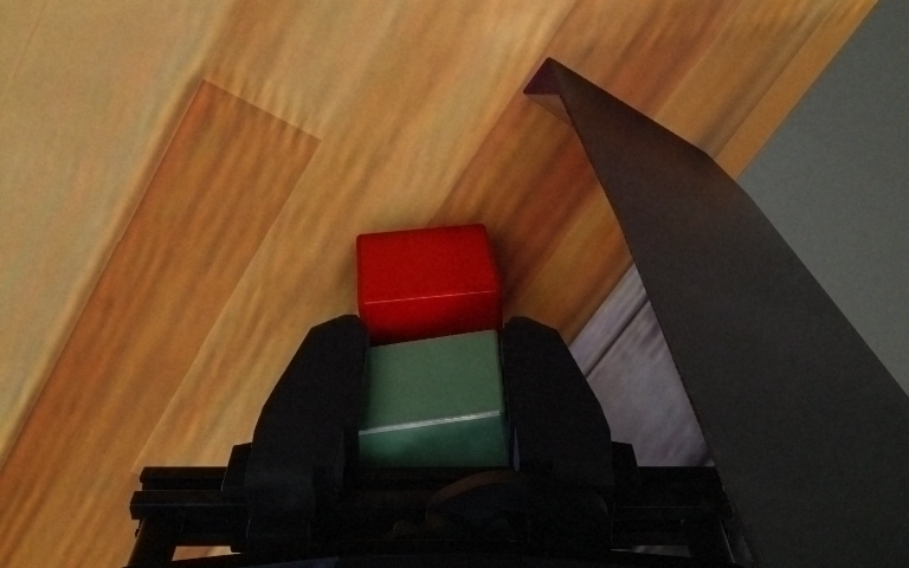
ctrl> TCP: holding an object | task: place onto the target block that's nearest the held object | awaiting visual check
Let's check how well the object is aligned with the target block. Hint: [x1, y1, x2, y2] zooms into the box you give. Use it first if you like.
[220, 230, 540, 550]
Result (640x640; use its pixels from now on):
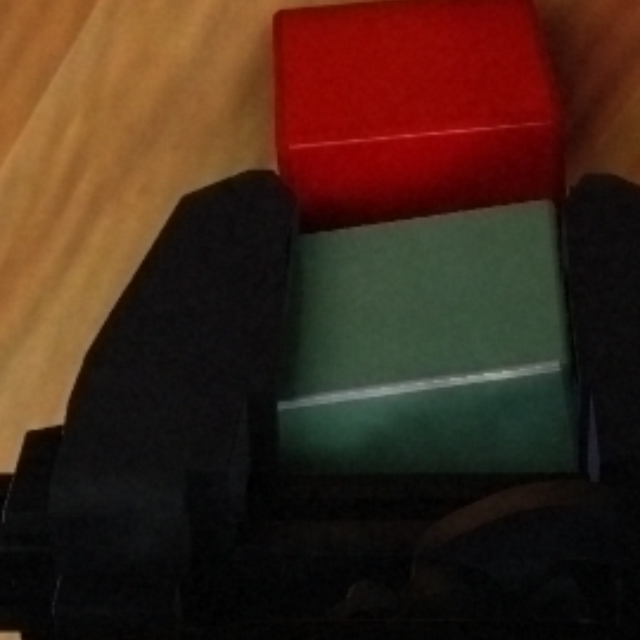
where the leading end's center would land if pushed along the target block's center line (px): (424, 276)
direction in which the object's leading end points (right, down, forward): [-0.02, -0.48, 0.88]
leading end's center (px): (432, 335)
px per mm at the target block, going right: 9.4
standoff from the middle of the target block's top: 11 mm
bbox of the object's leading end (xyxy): [263, 195, 591, 465]
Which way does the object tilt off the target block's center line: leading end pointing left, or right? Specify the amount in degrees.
right, 4°
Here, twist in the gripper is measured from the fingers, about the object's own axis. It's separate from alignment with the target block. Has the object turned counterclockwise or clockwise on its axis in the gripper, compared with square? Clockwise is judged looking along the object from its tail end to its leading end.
counterclockwise
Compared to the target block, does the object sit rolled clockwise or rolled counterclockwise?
counterclockwise
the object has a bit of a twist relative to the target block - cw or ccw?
ccw
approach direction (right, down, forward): [-0.10, -0.51, 0.86]
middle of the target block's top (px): (429, 245)
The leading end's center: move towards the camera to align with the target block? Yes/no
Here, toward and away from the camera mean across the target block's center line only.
yes
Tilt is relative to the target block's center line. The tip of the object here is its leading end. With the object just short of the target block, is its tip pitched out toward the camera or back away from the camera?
Back away from the camera
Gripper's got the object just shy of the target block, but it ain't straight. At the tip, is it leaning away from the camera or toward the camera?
Away
